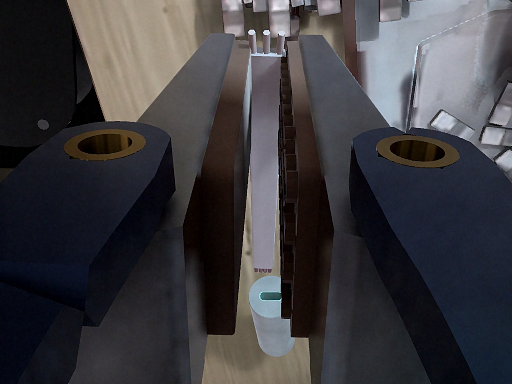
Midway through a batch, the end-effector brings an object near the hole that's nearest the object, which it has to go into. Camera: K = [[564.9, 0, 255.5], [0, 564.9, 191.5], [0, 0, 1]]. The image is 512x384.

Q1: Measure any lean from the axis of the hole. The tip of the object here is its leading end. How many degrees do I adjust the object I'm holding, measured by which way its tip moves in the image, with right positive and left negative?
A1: 3°
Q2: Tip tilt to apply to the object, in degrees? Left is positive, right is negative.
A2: -3°
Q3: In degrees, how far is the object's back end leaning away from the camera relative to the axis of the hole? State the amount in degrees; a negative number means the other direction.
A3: -3
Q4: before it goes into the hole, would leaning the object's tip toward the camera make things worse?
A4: no
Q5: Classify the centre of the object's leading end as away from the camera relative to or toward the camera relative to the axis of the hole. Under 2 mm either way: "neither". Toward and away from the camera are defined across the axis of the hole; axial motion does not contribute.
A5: Away
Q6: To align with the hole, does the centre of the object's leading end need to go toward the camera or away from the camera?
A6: Toward
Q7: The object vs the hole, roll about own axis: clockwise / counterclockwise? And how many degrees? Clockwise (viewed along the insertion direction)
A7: 0°
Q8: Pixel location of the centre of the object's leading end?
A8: (262, 270)
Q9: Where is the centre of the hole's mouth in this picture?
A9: (270, 296)
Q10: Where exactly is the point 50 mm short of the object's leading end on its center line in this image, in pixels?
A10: (263, 203)
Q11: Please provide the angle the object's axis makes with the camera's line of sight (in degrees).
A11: 20°
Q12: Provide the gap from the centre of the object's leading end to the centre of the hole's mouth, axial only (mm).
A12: 18.0 mm
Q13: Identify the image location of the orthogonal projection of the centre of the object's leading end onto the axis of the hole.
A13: (268, 277)
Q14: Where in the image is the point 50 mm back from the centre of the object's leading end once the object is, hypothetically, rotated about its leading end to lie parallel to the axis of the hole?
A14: (251, 195)
